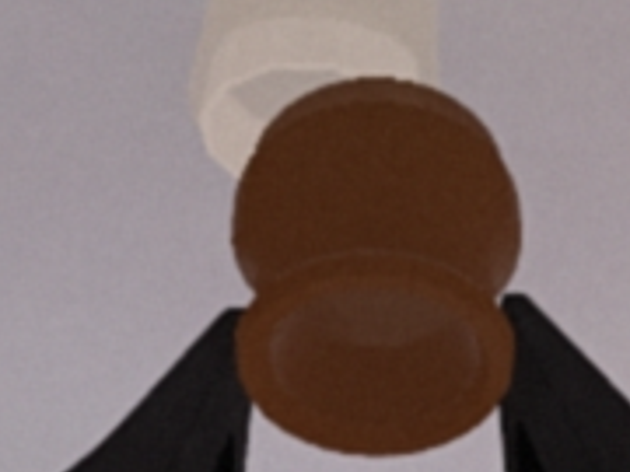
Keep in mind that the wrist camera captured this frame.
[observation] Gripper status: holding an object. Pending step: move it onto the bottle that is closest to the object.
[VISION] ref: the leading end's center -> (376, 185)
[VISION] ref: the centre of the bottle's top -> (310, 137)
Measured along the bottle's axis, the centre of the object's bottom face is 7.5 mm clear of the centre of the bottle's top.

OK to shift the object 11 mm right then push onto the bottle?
No. That move goes the wrong way. Tilt the object's tail end 15 deg away from the camera, pivoting on its leading end. Move the object 11 mm left. Then slide it straight on.
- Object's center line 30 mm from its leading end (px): (374, 345)
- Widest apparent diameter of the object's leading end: 254 px
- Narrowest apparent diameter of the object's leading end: 199 px
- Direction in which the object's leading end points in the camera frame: [0.03, -0.49, 0.87]
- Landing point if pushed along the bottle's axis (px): (377, 145)
